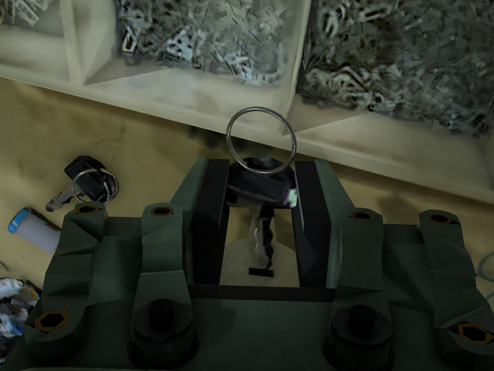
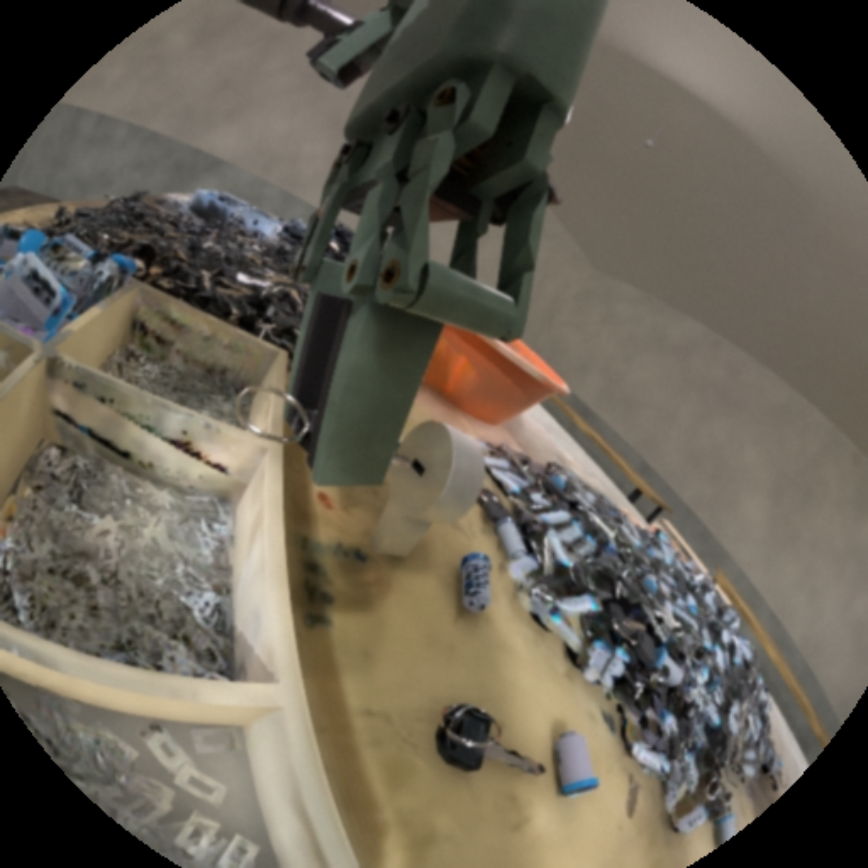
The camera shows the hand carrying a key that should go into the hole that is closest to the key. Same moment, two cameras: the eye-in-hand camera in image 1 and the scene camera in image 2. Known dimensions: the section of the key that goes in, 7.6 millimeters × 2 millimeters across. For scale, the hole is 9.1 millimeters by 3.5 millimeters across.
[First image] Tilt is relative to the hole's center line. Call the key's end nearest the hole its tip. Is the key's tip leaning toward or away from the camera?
It's leaning away from the camera.
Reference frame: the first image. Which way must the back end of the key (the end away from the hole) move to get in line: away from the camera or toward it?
Away from the camera
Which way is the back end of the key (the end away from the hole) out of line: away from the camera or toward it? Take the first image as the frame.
Toward it
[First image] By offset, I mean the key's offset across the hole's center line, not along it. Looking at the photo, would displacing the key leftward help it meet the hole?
Yes
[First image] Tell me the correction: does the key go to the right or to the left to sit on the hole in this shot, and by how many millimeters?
To the left, 1.5 millimeters
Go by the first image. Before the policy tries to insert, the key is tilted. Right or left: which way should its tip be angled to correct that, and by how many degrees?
Left, 11 degrees
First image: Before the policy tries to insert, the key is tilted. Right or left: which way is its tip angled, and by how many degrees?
Right, 11 degrees
